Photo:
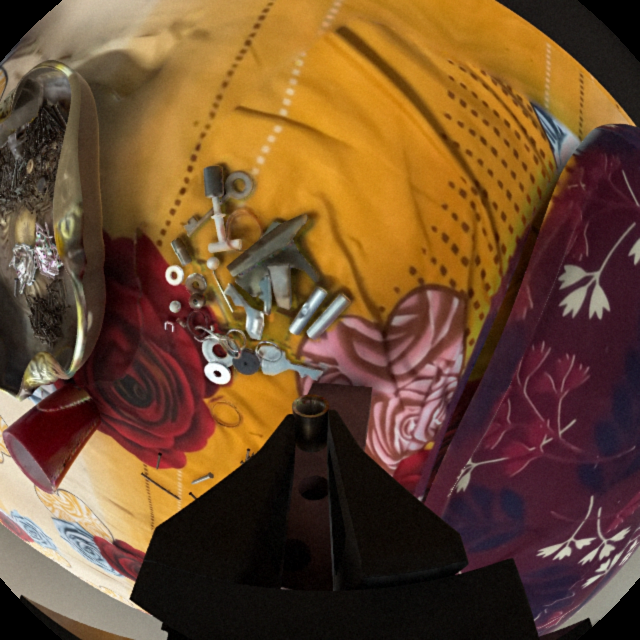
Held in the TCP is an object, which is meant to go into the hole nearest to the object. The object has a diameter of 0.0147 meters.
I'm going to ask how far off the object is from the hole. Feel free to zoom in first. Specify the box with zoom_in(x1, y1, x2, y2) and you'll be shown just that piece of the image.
zoom_in(220, 380, 360, 520)
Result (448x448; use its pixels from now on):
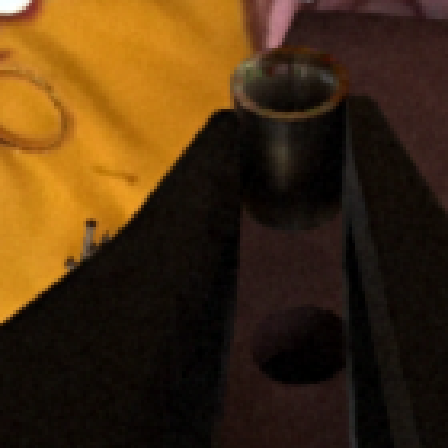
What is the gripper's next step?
Move the object 5 mm closer to the camera. Then push it straight in.
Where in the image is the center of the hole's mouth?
[301, 343]
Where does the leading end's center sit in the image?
[293, 192]
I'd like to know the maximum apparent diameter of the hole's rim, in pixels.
105
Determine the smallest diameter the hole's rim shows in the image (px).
79
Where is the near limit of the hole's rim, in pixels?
[304, 385]
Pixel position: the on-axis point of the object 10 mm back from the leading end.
[291, 140]
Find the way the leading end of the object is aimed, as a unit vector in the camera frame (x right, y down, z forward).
[0.00, 0.93, 0.37]
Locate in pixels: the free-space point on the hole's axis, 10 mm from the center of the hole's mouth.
[298, 304]
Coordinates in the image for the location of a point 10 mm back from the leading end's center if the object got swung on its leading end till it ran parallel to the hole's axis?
[290, 138]
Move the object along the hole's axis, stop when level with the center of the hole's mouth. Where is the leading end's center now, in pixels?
[301, 320]
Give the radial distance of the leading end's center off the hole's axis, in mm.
5
